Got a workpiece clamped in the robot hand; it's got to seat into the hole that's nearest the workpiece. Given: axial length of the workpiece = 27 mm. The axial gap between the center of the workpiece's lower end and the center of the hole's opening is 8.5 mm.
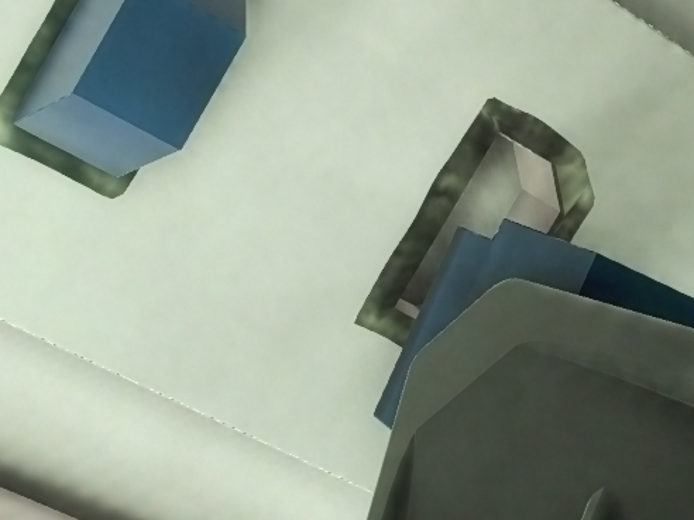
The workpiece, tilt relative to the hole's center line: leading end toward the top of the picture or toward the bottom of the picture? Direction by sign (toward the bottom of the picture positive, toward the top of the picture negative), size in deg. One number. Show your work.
Leading end at [459, 339]
10 mm back along its center line: [506, 366]
If it were straight, that would be at [502, 378]
The difference has a component of 10.5 px toward the top of the picture
At about 11.86 px/mm, that's 10.5 / 11.86 = 0.9 mm
Its tail end leans asin(0.9 / 10) = 5° that way, so its leading end points toward the bottom of the picture
Final answer: 5
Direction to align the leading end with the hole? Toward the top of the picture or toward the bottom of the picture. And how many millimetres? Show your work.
Leading end at [459, 339], hole at [489, 245]
Gap along the axis ≈ 8.5 mm
Pushed straight in, it lands at [427, 309]
Its miss has a component of 58.0 px toward the bottom of the picture
Scale that way ≈ 10.62 px/mm
Offset = 58.0 / 10.62 = 5.5 mm
Final answer: 5.5 mm up
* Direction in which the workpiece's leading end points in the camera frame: [-0.38, -0.16, 0.91]
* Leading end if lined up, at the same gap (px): [525, 270]
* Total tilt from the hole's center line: 6 degrees
